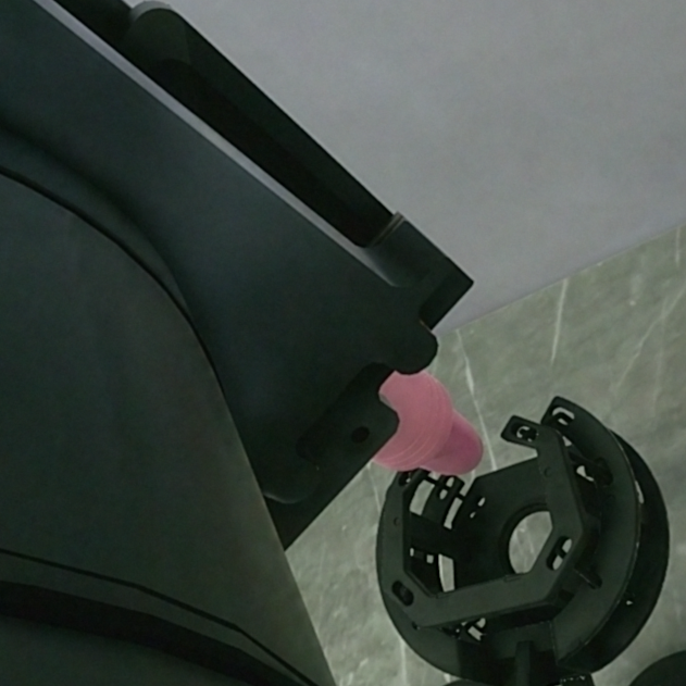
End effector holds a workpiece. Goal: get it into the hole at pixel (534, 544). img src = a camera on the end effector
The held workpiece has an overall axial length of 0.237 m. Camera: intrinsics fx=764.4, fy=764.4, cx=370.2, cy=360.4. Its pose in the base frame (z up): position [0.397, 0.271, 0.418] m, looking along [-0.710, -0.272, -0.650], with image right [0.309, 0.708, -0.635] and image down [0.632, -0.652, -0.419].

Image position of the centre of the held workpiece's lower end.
(463, 453)

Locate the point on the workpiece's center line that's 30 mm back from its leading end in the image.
(419, 427)

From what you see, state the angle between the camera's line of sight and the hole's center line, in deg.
32 deg

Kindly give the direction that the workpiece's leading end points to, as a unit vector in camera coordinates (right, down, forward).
[0.57, 0.36, 0.74]

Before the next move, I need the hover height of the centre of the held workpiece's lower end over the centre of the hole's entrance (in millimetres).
49.1 mm

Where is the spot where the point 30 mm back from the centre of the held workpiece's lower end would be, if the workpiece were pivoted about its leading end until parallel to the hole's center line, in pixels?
(412, 421)

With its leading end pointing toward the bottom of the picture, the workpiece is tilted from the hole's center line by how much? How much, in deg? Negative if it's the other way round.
-1

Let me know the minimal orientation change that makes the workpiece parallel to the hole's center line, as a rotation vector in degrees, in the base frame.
[2, -7, 0]

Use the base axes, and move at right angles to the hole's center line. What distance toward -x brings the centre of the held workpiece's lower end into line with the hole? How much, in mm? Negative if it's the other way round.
-16.9

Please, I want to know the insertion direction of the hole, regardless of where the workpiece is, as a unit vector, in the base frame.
[0.00, 0.00, -1.00]

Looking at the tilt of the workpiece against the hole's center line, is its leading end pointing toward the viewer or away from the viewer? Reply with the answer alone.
Away

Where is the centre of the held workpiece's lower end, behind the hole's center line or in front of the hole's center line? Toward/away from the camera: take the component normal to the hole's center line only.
Behind

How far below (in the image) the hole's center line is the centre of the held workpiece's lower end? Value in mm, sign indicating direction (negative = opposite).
-16.2

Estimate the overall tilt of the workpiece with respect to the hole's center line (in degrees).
7 deg
